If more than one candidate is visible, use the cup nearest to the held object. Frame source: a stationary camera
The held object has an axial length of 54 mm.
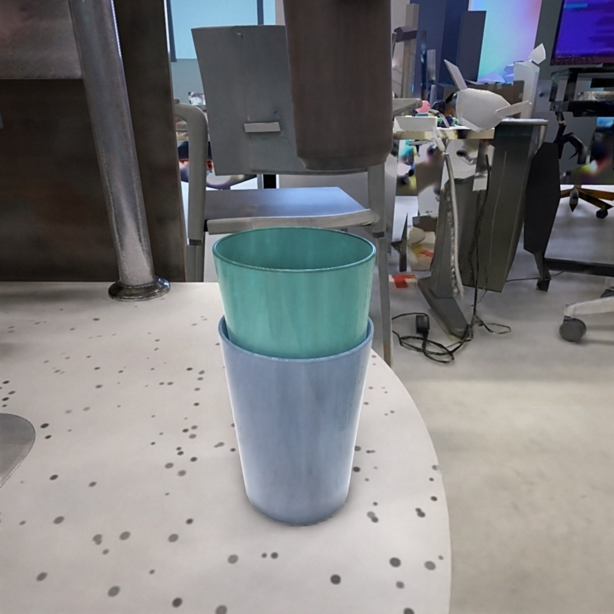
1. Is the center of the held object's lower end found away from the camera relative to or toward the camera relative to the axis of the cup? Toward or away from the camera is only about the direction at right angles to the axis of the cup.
away
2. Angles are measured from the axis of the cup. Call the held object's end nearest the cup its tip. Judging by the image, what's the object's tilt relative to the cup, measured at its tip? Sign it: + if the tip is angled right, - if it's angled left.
5°
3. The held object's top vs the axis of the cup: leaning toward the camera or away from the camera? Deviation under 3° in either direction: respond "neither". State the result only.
neither
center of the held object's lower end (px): x=345, y=164
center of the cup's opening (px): x=294, y=246
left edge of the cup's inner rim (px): x=217, y=245
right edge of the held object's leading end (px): x=387, y=160
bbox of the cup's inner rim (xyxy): [217, 227, 371, 271]
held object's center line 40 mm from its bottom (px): x=336, y=4
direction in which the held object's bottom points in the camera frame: [0.09, 0.91, 0.40]
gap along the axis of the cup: 22 mm
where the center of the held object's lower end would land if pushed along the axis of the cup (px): x=342, y=238
